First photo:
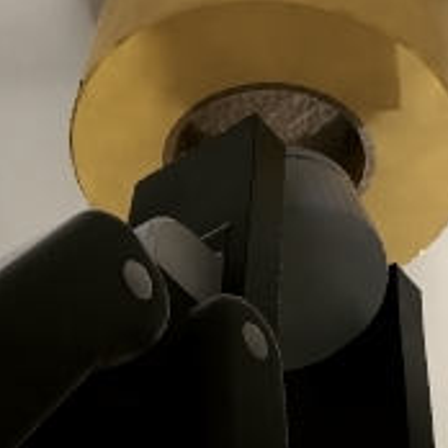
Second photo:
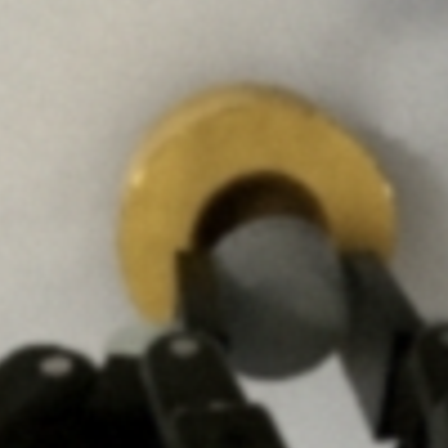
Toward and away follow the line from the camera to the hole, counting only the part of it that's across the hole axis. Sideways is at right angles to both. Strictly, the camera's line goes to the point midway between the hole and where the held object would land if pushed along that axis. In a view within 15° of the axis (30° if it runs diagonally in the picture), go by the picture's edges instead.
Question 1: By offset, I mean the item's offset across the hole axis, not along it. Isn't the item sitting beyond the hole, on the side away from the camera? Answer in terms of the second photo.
Yes

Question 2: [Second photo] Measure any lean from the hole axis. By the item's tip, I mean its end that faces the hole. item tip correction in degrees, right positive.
-7.1

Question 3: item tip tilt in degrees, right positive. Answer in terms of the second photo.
7.1

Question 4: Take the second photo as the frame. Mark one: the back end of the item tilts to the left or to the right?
left

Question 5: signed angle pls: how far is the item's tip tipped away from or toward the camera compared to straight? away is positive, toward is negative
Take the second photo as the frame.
-17.9°

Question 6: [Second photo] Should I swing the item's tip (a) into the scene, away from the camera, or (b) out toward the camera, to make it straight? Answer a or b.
a
